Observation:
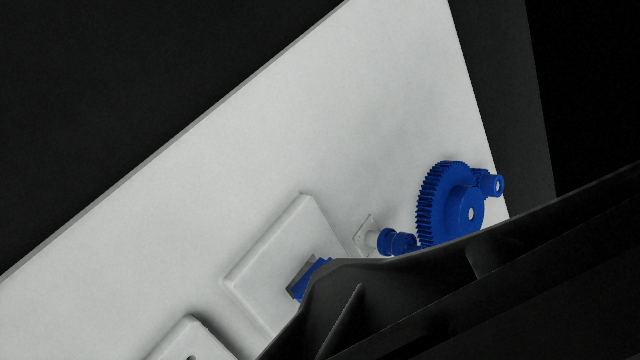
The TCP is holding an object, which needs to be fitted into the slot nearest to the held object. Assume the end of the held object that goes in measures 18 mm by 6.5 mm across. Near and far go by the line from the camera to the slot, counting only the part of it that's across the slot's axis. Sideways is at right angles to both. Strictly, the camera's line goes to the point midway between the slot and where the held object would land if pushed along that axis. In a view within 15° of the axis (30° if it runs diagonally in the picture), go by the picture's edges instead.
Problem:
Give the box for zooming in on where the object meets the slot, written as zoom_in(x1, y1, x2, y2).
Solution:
zoom_in(260, 240, 360, 340)
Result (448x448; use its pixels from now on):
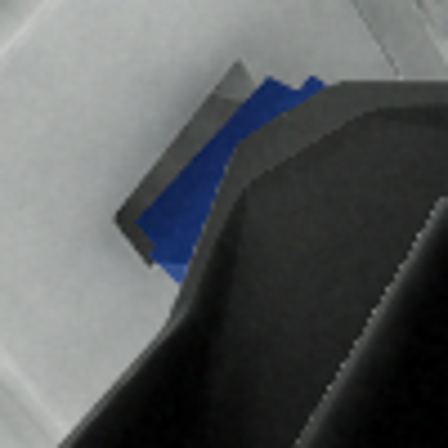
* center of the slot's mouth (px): [196, 162]
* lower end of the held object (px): [224, 171]
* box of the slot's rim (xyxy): [112, 57, 274, 269]
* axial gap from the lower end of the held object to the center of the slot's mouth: 4.2 mm
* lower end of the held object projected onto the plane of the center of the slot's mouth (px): [194, 160]

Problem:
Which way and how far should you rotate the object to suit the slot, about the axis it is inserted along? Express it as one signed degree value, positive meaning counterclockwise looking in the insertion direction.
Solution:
-3°

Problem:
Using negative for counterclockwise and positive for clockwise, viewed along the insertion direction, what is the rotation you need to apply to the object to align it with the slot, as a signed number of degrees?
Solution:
+3°

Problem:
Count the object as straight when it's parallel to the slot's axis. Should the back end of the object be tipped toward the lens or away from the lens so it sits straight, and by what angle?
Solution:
Away from the lens, 20°

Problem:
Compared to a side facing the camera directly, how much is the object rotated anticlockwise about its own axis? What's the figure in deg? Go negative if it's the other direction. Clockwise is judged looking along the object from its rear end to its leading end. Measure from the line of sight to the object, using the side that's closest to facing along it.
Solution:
-11

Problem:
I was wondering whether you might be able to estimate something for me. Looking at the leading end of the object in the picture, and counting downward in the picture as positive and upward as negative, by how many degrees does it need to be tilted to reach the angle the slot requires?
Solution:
+6°

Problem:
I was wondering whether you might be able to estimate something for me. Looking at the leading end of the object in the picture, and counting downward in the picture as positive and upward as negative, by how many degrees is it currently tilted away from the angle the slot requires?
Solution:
-6°
